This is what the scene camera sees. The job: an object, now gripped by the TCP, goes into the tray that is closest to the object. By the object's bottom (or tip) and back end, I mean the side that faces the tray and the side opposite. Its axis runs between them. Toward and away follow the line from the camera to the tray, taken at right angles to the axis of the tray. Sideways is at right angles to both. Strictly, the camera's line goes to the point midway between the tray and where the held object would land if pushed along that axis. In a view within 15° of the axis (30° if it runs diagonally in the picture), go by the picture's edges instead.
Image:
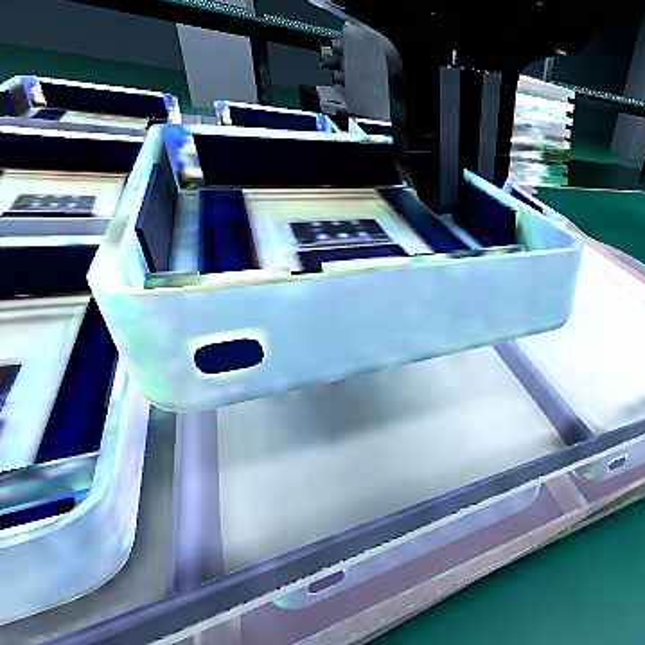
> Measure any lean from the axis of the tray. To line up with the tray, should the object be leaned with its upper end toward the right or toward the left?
Its upper end should be leaned toward the right.
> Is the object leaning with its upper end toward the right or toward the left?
Its upper end is leaning toward the left.
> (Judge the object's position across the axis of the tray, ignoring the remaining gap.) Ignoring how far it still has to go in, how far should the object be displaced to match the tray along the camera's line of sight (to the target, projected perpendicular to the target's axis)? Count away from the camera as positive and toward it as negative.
+8.7 mm
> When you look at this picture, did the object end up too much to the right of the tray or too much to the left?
left
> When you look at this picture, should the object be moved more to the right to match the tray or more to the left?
right
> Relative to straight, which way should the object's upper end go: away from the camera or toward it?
Its upper end should go toward the camera.
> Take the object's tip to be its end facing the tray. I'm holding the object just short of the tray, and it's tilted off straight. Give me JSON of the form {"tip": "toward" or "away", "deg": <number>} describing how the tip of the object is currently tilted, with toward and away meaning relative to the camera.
{"tip": "toward", "deg": 2}
